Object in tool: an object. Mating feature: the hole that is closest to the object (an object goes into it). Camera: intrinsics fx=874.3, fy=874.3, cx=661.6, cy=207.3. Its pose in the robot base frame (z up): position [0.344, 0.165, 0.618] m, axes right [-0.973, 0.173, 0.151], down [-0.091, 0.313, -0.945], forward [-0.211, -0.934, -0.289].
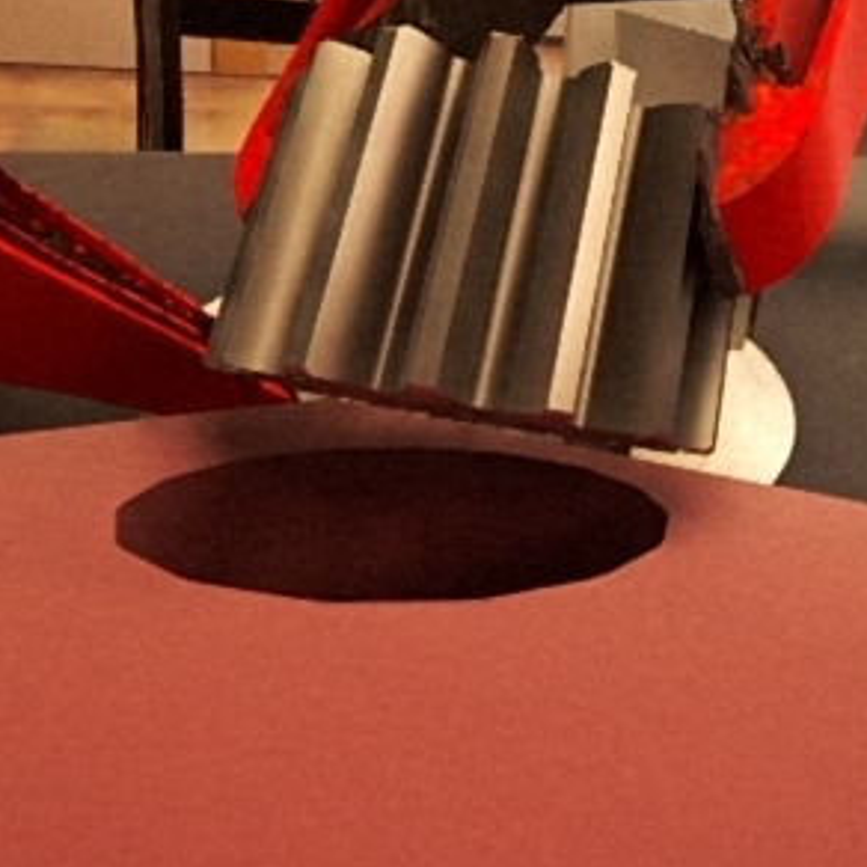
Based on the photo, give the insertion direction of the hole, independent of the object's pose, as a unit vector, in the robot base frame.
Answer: [0.00, 0.36, -0.93]
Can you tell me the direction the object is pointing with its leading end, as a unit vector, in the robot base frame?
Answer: [0.13, 0.55, -0.83]
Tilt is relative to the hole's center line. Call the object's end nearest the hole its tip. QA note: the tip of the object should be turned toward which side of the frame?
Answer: Right
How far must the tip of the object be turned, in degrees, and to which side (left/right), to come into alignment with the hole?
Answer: 8 degrees, right
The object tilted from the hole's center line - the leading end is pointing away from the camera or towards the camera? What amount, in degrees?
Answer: towards, 12°
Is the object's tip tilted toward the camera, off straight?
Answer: Yes.
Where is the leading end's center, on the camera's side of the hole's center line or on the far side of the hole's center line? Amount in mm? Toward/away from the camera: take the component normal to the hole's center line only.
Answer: camera's side, 2 mm
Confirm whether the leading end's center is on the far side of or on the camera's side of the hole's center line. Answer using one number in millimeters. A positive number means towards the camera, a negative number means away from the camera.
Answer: 2
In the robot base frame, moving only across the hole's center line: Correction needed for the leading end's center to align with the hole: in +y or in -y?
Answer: -y
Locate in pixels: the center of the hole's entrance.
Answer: [413, 502]
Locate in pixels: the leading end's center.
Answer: [470, 415]
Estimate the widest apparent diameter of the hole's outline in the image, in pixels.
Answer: 555 px
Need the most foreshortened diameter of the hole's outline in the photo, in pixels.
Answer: 155 px
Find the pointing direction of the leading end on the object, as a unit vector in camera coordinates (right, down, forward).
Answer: [-0.16, 0.94, -0.30]
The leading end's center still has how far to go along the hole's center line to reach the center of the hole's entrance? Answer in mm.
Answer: 8 mm
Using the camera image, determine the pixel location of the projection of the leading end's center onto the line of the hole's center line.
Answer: [422, 410]
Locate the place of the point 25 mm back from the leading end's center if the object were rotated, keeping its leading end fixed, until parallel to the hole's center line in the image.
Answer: [497, 125]
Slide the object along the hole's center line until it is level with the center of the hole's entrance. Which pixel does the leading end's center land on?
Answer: [462, 509]
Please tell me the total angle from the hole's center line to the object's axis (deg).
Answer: 14°
